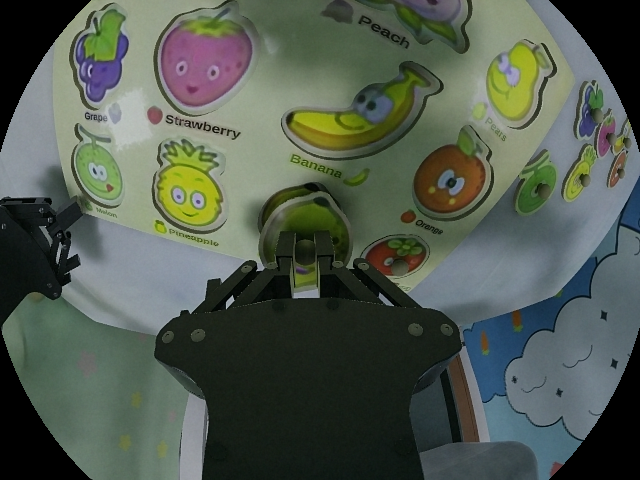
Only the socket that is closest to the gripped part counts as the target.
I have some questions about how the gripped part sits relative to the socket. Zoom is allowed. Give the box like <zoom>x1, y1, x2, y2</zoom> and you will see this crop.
<zoom>230, 150, 410, 330</zoom>
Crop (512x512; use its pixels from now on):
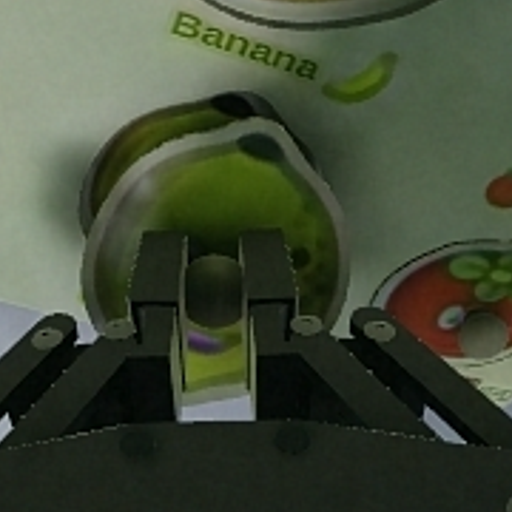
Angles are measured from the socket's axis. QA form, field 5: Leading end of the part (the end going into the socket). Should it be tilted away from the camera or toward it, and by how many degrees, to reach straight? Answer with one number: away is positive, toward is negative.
-25°
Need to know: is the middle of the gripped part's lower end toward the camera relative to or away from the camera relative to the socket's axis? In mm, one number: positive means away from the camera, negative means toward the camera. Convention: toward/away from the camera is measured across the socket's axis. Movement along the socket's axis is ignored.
-0.7
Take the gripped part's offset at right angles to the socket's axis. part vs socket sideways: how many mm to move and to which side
2.9 mm, left
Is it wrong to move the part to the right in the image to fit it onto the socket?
Yes
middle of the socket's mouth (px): (201, 214)
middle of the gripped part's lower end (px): (216, 269)
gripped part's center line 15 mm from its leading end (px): (216, 301)
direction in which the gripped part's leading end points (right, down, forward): [-0.06, -0.33, 0.94]
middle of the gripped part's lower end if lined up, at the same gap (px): (200, 271)
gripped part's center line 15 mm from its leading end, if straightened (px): (216, 332)
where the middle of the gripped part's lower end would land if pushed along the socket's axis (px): (216, 211)
